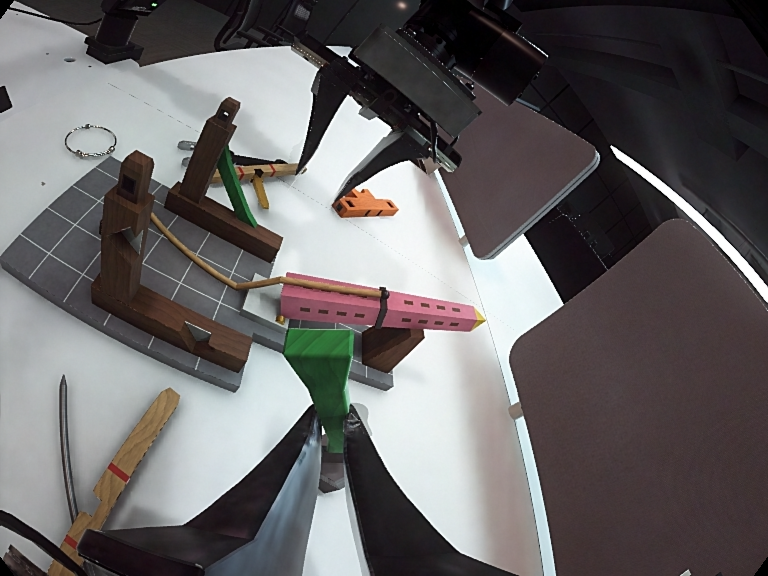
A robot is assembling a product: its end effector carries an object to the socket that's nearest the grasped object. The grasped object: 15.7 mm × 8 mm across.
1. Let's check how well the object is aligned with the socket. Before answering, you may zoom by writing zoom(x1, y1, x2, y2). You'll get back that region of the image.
zoom(290, 380, 420, 510)
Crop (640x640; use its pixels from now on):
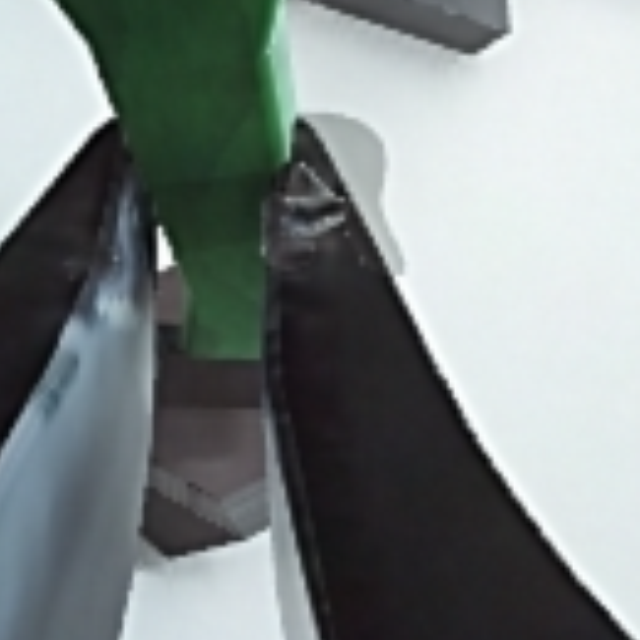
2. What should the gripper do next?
Move the object 0.0076 m left and 0.0035 m toward the top of the picture. Then slide it straight in.
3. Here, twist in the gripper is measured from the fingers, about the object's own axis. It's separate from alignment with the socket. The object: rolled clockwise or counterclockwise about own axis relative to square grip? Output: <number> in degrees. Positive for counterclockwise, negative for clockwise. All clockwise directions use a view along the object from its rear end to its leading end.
-1
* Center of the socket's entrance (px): (222, 366)
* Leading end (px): (268, 320)
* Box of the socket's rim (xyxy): [141, 322, 302, 409]
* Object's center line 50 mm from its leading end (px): (212, 115)
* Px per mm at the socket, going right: 9.0
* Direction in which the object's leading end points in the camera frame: [-0.03, 0.68, 0.73]
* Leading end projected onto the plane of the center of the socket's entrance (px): (289, 399)
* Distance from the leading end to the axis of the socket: 0.0084 m
